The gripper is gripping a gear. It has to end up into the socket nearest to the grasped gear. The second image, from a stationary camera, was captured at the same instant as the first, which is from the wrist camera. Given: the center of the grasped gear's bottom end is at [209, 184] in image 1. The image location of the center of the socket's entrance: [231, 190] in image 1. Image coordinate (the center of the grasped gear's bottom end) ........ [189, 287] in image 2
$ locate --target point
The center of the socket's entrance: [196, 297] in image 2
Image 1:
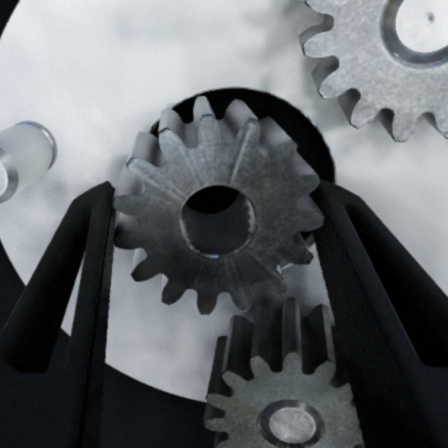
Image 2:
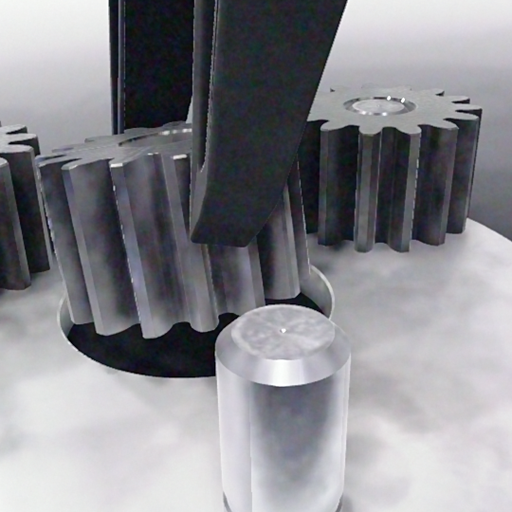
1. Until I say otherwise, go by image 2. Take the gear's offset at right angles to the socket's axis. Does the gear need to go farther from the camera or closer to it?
Farther from the camera, by 6 mm.
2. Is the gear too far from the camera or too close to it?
Too close to the camera, by 6 mm.
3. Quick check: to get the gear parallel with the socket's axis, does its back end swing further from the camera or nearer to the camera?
nearer
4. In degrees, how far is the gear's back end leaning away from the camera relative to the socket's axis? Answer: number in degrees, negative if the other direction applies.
9
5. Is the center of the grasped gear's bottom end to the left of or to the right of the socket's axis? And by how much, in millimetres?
left, 1 mm
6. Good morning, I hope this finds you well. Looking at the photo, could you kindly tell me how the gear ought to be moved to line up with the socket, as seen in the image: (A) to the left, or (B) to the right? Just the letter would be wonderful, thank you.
B
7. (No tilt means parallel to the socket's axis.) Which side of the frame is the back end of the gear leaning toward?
Left
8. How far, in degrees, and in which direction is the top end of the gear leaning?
5° to the left
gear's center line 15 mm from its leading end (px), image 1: [213, 204]
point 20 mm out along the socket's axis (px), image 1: [223, 219]
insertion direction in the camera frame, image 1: [0.20, -0.39, 0.90]
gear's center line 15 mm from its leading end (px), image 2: [175, 204]
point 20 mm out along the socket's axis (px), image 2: [190, 196]
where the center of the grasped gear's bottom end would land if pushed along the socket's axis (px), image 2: [191, 313]
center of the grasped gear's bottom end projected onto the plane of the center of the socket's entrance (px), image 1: [212, 178]
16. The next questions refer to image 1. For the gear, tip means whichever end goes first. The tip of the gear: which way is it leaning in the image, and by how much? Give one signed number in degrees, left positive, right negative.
9°
